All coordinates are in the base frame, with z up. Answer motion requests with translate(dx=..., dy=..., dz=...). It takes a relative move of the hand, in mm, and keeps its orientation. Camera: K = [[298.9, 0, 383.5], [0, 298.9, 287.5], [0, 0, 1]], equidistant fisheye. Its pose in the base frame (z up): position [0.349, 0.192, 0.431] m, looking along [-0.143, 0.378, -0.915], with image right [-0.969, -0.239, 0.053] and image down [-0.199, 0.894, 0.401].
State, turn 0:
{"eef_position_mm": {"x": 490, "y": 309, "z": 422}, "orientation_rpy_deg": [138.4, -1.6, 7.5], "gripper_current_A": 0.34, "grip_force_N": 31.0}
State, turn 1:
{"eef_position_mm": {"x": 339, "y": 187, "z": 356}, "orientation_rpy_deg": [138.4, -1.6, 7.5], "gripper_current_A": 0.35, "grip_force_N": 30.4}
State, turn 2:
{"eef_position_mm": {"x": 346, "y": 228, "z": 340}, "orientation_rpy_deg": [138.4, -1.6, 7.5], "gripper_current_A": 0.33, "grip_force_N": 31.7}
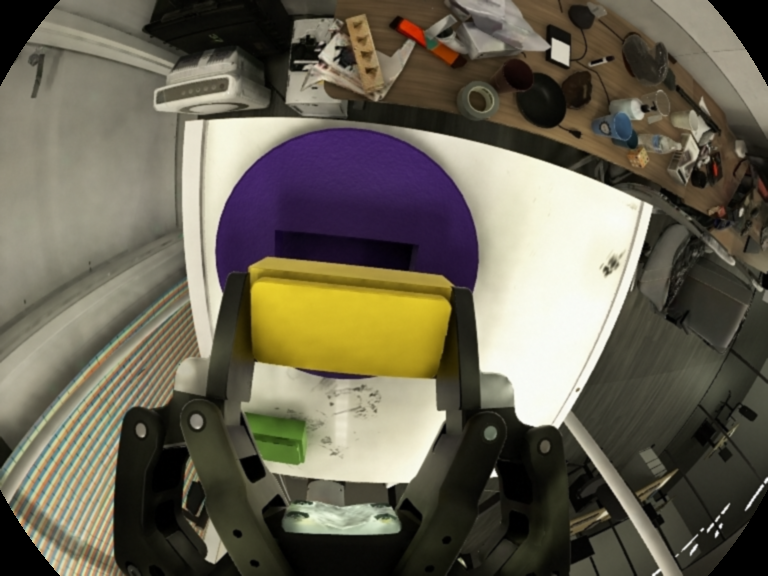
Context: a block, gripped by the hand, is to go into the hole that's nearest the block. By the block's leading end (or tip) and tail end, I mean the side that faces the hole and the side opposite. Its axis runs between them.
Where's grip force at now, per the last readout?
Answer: 31.7 N
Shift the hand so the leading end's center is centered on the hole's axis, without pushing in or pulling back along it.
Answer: translate(dx=5, dy=0, dz=0)
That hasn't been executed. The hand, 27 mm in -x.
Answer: translate(dx=-27, dy=0, dz=0)
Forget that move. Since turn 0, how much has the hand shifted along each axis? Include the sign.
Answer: {"x": -144, "y": -81, "z": -82}
